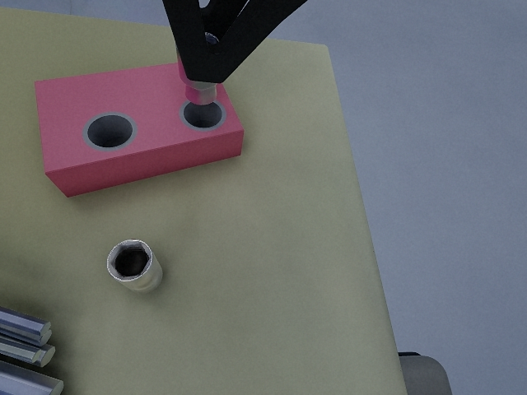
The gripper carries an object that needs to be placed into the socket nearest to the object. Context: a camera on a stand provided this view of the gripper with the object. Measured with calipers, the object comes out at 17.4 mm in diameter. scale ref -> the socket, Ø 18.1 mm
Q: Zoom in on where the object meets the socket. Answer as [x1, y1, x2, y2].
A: [150, 60, 250, 160]
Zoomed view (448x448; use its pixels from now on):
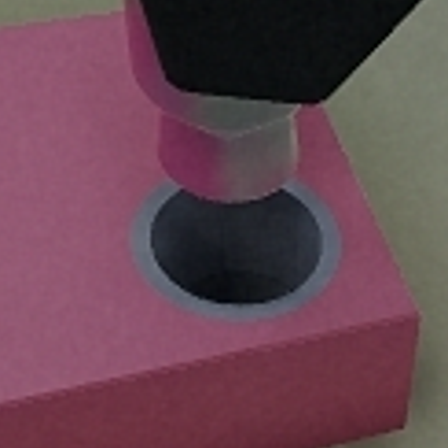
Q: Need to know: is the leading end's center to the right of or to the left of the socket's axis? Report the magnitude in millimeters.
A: Left, 0.5 mm
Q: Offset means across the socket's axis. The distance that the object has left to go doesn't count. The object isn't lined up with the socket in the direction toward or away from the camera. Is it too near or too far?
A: Too far
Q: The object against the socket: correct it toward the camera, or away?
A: toward the camera
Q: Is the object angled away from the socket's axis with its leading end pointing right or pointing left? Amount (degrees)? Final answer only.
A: 0°
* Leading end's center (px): (228, 151)
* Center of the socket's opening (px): (237, 239)
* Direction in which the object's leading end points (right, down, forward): [-0.15, 0.46, 0.87]
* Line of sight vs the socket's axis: 43°
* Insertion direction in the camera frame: [-0.15, 0.46, 0.87]
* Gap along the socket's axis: 8.3 mm
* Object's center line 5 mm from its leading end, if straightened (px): (226, 112)
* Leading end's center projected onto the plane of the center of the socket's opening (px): (231, 211)
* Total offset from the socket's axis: 4.0 mm
